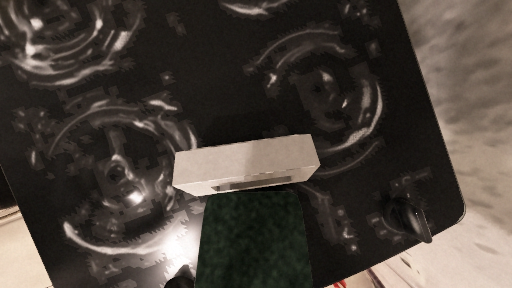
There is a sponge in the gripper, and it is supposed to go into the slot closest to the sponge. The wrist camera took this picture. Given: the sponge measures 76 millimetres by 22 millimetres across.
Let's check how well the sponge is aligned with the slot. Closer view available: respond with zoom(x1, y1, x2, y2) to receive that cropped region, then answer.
zoom(150, 108, 330, 288)
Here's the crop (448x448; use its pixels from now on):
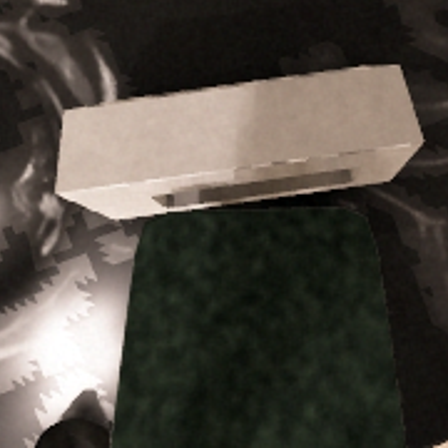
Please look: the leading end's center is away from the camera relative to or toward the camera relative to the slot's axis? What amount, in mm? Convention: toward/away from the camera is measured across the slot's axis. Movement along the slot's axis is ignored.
Can't tell exactly from this view: somewhere between 26.0 mm toward and 9.0 mm toward. A closer look or another angle would help.
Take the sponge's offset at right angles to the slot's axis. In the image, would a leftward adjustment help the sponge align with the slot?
No
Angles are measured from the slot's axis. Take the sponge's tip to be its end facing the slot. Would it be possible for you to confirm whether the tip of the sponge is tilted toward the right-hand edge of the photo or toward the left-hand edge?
It is tilted toward the right-hand edge.
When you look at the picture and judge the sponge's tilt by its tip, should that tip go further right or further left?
The tip should go further left.
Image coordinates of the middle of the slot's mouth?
(258, 189)
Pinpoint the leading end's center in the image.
(256, 213)
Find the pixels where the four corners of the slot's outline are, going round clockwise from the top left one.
(148, 196), (362, 166), (353, 182), (166, 209)
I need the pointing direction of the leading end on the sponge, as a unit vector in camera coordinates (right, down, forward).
[-0.02, -0.88, 0.48]
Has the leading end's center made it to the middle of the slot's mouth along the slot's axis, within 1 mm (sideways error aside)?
no
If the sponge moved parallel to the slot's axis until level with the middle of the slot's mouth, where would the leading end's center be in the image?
(252, 182)
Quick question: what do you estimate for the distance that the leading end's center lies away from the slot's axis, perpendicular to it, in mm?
11.4 mm
